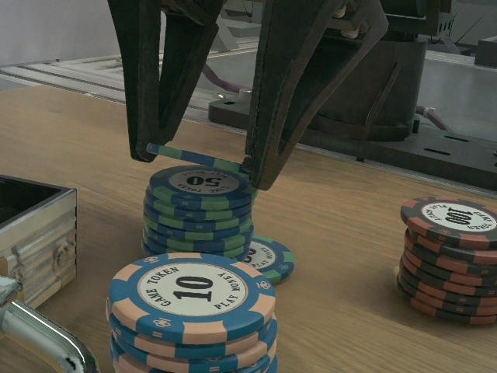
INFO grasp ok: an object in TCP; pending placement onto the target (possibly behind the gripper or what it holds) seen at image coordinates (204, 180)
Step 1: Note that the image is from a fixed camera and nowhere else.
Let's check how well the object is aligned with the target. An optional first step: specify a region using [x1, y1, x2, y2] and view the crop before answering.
[100, 40, 330, 270]
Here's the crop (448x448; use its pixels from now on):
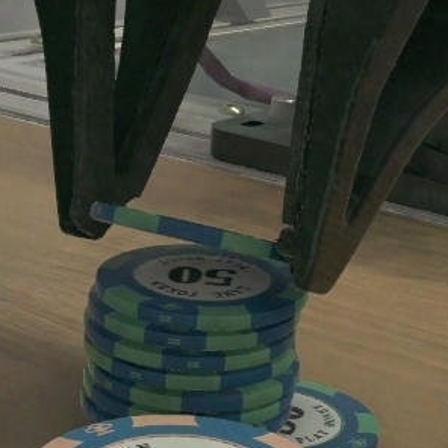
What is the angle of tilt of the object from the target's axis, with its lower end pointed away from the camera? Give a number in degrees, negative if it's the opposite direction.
-18
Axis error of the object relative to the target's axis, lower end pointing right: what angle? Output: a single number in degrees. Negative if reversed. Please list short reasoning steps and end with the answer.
Lower end at [196, 243]
10 mm back along its center line: [209, 189]
If it were straight, that would be at [200, 190]
The difference has a component of 8.7 px right
At about 5.54 px/mm, that's 8.7 / 5.54 = 1.6 mm
Its top leans asin(1.6 / 10) = 9° that way, so its lower end points left
Final answer: -9
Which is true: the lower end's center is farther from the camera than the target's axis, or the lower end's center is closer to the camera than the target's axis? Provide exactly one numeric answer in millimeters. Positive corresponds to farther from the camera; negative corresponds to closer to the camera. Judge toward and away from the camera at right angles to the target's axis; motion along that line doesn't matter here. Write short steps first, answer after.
Lower end at [196, 243], target at [203, 274]
Gap along the axis ≈ 7.2 mm
Pushed straight on, it lands at [194, 280]
Its miss has a component of 6.1 px closer to the camera
Scale that way ≈ 1.78 px/mm
Offset = 6.1 / 1.78 = 3.4 mm
Final answer: -3.4
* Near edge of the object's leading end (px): [202, 244]
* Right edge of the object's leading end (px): [303, 267]
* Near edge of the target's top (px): [201, 313]
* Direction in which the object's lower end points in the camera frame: [-0.23, 0.97, 0.01]
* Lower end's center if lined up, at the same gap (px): [205, 238]
